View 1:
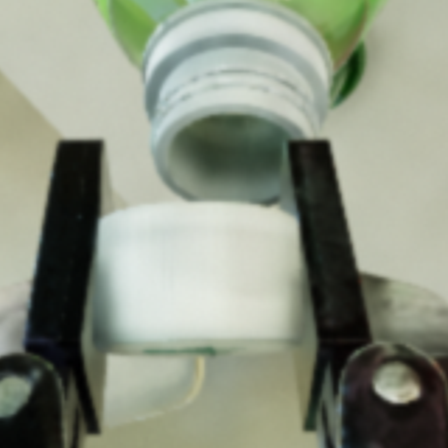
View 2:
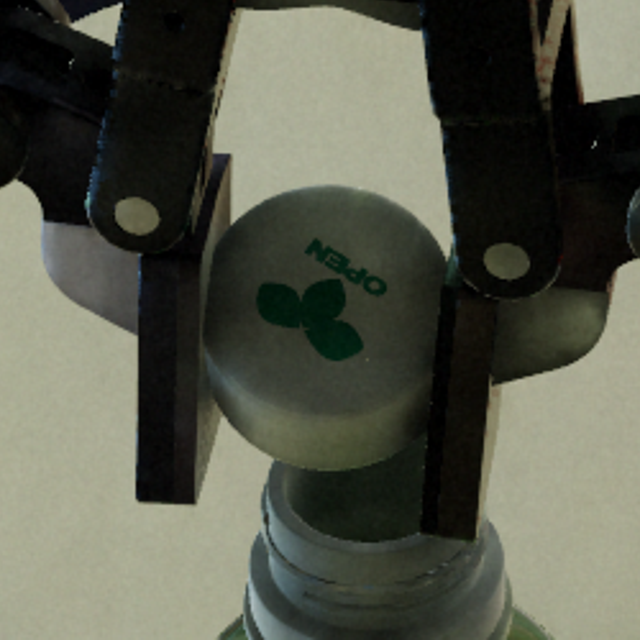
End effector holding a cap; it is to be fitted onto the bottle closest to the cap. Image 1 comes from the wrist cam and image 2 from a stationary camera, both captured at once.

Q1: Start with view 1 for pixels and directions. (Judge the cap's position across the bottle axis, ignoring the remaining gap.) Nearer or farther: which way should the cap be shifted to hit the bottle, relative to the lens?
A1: Farther
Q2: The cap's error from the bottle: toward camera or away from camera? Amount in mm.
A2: Toward camera, 3.7 mm.
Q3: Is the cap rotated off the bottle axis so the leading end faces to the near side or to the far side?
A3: Near side
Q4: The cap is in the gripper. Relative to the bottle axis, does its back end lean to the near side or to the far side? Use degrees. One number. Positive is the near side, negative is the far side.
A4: -25
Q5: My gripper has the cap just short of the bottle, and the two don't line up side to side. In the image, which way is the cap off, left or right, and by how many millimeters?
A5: Left, 4.9 mm
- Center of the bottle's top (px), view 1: (233, 162)
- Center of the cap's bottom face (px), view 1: (197, 226)
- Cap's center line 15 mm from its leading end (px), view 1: (199, 333)
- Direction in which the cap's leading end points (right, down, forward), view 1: [-0.02, -0.97, 0.23]
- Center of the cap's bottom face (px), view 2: (332, 356)
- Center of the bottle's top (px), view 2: (372, 480)
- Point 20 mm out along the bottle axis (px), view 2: (366, 355)
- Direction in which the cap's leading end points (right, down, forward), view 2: [0.06, 0.40, 0.91]
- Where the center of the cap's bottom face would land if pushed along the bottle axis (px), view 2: (338, 455)
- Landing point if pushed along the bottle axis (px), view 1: (203, 144)
